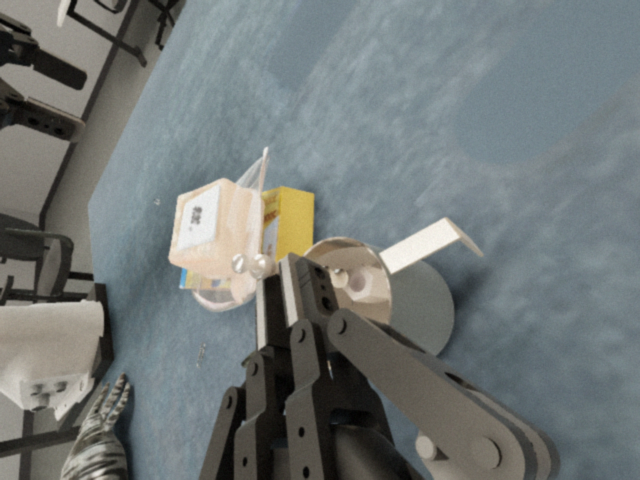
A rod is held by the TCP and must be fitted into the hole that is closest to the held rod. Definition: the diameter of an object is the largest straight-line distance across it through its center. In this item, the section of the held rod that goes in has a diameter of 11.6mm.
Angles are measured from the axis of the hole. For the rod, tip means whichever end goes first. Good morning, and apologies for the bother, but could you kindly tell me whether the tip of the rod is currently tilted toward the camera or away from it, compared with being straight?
Away

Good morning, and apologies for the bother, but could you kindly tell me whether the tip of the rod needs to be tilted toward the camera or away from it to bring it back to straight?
Toward

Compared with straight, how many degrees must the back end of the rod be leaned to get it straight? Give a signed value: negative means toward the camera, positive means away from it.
+2°

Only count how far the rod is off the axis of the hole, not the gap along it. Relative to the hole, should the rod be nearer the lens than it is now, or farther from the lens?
Nearer

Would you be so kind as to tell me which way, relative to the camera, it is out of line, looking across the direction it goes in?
Away from the camera

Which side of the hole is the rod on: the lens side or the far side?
the far side
